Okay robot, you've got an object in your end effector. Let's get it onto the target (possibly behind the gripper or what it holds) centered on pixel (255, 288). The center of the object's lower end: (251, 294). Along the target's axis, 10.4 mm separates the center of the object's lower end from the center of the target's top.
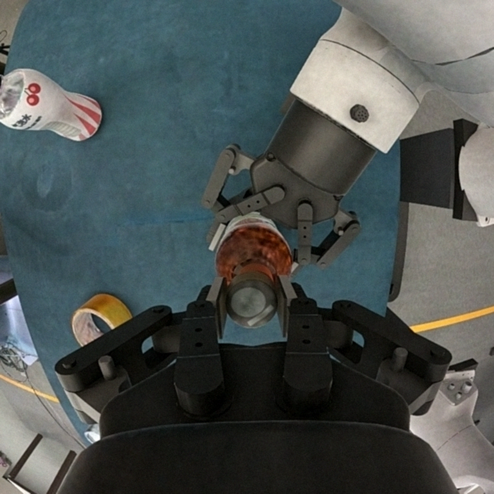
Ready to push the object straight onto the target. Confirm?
Not yet. Tilt the object's tail end 5° further from the camera, pivoting on its leading end. Shift the object 2.9 mm to the right. Then guide it straight on.
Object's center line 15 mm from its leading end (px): (251, 303)
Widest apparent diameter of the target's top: 38 px
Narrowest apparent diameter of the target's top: 35 px
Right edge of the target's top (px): (274, 287)
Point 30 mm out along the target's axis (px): (257, 309)
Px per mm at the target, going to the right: 1.5
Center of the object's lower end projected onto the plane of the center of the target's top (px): (251, 288)
